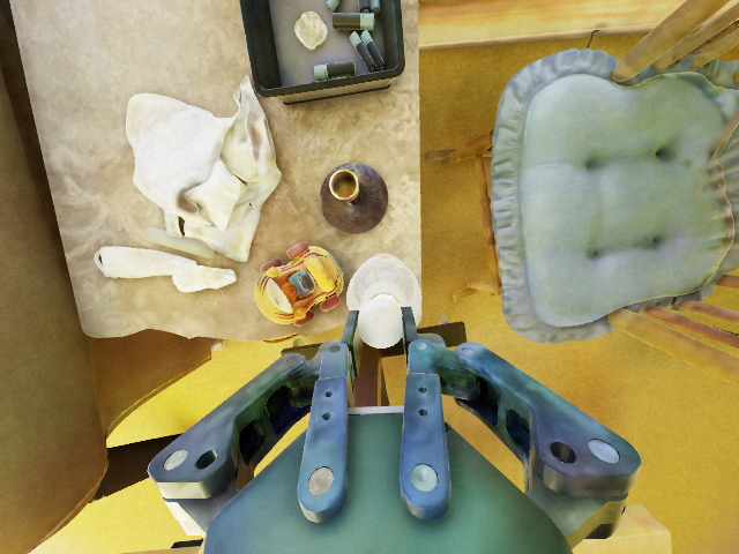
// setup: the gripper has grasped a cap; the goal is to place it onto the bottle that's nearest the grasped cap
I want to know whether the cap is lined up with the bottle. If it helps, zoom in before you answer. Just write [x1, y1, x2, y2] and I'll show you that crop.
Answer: [330, 260, 450, 380]
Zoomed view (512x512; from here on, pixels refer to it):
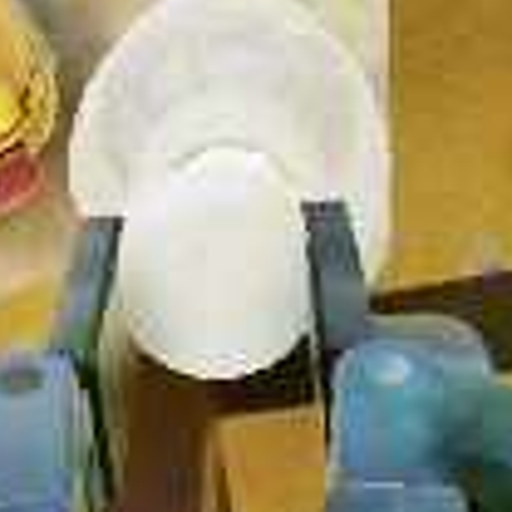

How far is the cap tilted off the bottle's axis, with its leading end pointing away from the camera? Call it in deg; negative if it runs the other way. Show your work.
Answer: If it were straight, the cap would be seen about 18° from end-on
It's seen about 23° from end-on
Its back end leans 23 - 18 = 5° away from the camera, so its leading end points towards the camera
Answer: -5
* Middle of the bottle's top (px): (228, 225)
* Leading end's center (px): (216, 258)
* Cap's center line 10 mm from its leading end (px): (215, 287)
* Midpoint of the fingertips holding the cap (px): (219, 270)
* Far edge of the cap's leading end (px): (216, 347)
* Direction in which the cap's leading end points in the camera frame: [0.05, -0.23, 0.97]

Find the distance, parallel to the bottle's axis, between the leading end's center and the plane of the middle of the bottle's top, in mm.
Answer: Hard to tell from this far: about 6 to 24 mm. A closer look would help.
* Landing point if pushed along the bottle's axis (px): (217, 226)
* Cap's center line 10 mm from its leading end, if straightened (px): (216, 281)
